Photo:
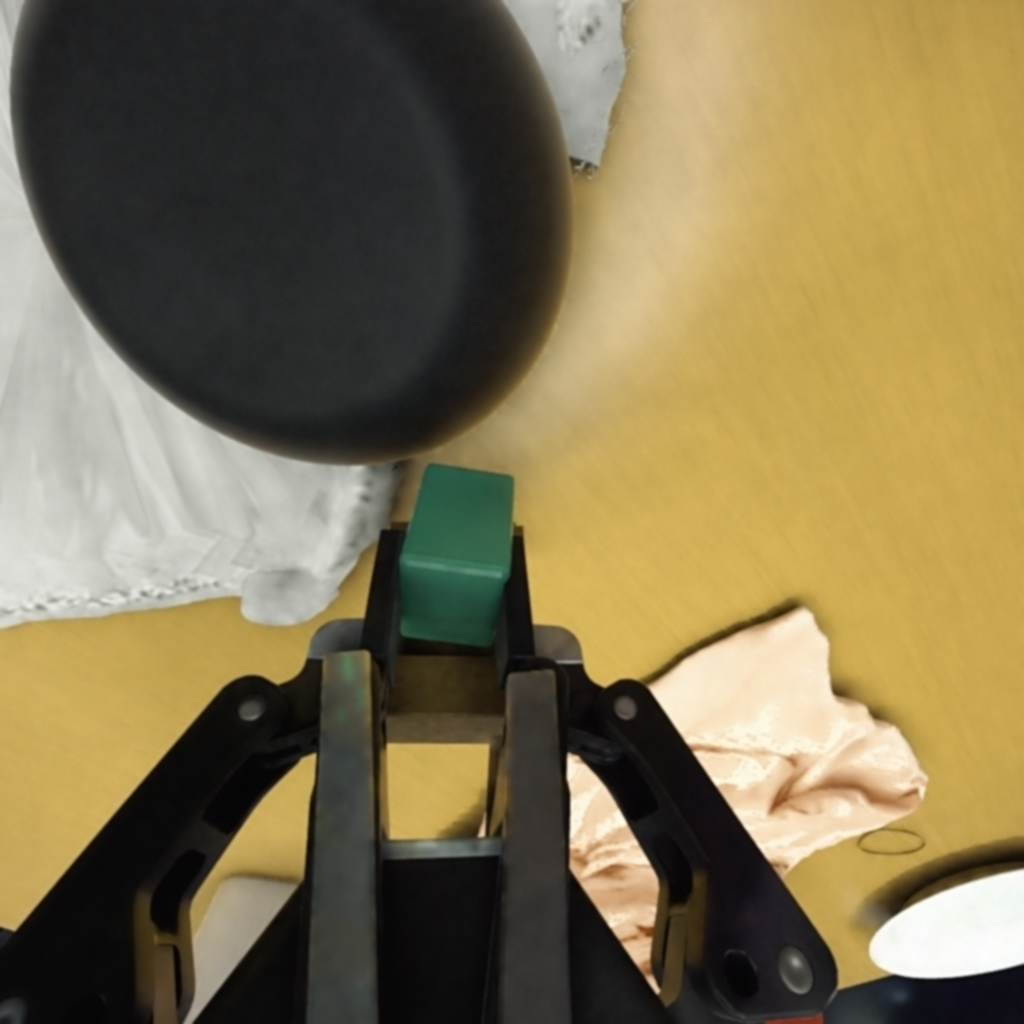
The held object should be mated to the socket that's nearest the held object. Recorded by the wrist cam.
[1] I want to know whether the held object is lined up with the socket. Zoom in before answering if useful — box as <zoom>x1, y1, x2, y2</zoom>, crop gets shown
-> <zoom>290, 480, 570, 760</zoom>
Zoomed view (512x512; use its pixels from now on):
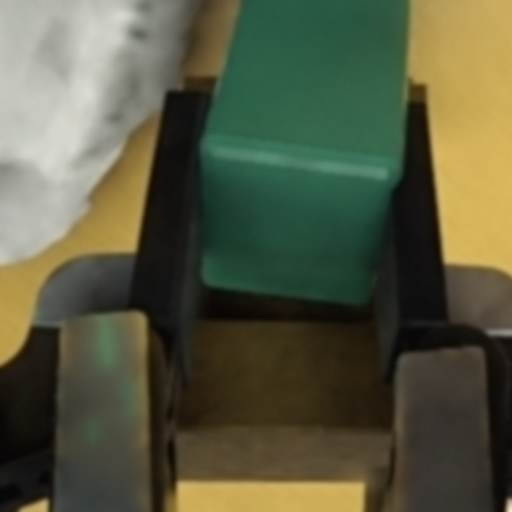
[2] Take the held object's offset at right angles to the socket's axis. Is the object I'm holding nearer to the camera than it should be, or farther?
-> It's nearer than it should be.
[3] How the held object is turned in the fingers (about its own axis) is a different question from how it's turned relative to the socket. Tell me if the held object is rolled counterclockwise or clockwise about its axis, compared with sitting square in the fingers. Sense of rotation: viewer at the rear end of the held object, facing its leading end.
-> clockwise
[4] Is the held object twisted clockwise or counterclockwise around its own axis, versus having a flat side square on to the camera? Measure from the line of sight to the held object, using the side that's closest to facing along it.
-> clockwise
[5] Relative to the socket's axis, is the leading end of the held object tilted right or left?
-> left
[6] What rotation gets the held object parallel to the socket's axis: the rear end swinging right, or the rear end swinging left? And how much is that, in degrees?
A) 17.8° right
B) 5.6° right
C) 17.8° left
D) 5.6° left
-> D
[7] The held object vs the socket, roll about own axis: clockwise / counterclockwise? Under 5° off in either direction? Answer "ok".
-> ok
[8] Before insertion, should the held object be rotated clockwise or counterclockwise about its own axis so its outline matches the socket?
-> counterclockwise
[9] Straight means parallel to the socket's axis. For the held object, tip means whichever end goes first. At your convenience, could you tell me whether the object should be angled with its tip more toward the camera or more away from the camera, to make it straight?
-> Away
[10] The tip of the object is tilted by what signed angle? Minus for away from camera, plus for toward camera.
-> +4.3°
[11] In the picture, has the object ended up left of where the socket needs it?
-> No
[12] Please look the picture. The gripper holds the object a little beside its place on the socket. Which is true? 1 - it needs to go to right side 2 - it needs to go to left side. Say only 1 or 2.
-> 2
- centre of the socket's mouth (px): (291,207)
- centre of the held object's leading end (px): (301,202)
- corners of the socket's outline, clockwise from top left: (217,109), (380,114), (378,323), (183,320)
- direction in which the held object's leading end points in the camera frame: [-0.16, 0.71, 0.68]
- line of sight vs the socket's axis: 31.7°
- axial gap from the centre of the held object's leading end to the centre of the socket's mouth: 0.005 m
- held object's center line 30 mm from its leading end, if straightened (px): (297,101)
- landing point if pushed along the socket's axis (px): (301,215)
